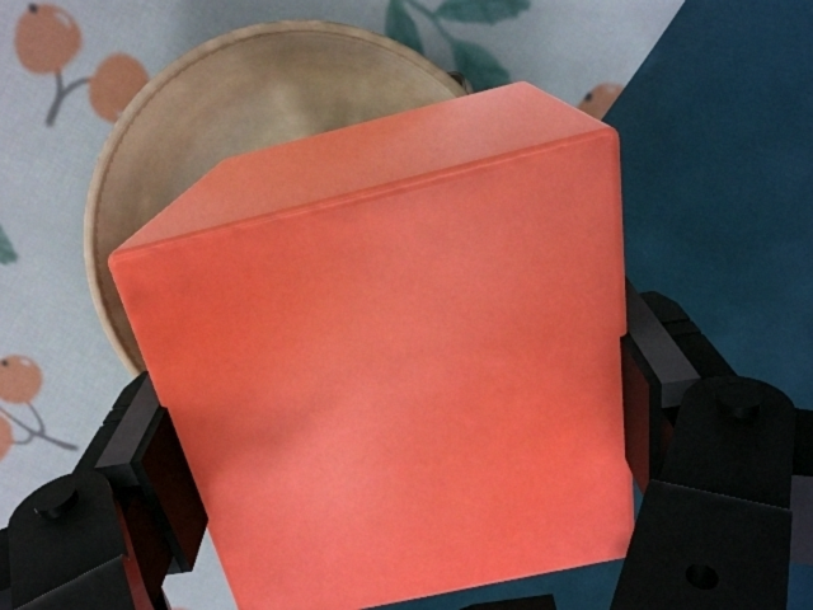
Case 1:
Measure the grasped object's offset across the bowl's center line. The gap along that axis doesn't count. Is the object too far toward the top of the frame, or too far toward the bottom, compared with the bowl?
Too far toward the bottom

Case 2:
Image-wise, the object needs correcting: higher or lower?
Higher

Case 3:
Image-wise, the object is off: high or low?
Low

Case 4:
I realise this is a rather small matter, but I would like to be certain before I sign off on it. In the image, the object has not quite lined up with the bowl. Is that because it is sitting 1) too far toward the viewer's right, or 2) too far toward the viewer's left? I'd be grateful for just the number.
1

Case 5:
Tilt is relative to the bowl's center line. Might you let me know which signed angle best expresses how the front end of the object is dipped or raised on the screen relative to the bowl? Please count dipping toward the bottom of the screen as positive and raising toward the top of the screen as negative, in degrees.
-11°
